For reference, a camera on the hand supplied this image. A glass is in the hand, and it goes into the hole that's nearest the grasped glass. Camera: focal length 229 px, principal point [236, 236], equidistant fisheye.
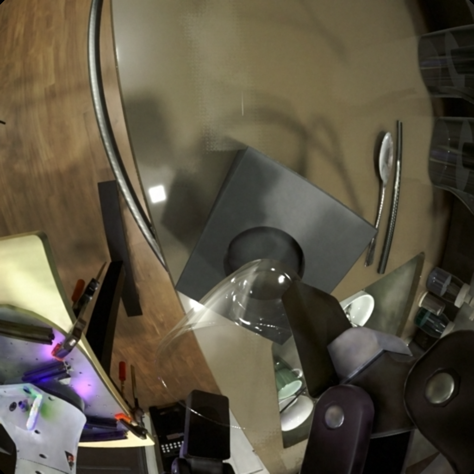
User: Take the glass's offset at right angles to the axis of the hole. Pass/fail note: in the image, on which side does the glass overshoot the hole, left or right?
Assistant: Right
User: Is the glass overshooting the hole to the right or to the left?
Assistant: right
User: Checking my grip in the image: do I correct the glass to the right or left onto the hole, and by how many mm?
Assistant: Left, 3.3 mm
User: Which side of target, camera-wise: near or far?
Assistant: Far.
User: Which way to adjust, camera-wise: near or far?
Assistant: Near.
